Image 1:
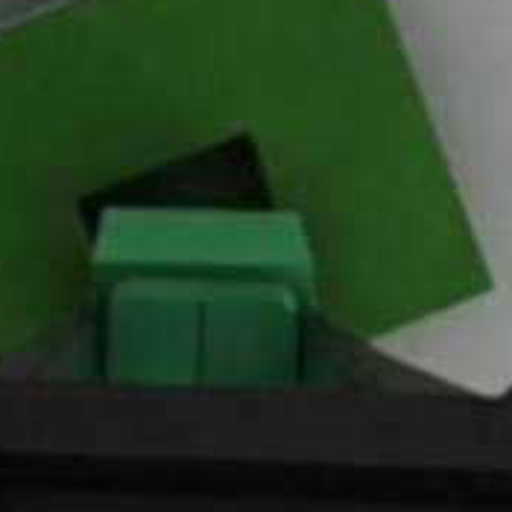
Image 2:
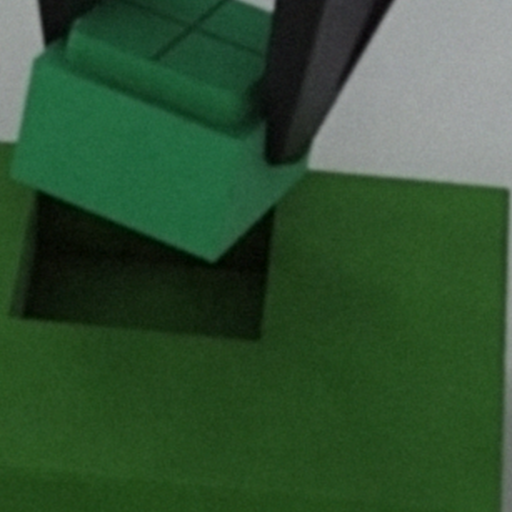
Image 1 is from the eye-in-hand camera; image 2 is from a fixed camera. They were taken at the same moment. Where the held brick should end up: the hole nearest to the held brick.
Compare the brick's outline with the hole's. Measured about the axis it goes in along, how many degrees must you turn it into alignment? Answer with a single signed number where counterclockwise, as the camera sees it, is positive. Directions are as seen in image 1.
+21.1 degrees
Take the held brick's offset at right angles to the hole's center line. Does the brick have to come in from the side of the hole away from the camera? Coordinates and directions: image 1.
Yes
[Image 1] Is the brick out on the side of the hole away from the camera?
Yes
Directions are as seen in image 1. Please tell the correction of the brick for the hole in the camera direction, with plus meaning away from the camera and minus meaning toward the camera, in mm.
-3.4 mm
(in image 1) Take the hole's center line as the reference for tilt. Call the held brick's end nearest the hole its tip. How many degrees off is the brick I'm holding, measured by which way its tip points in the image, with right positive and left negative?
7.0°
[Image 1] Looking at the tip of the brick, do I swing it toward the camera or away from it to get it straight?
Away
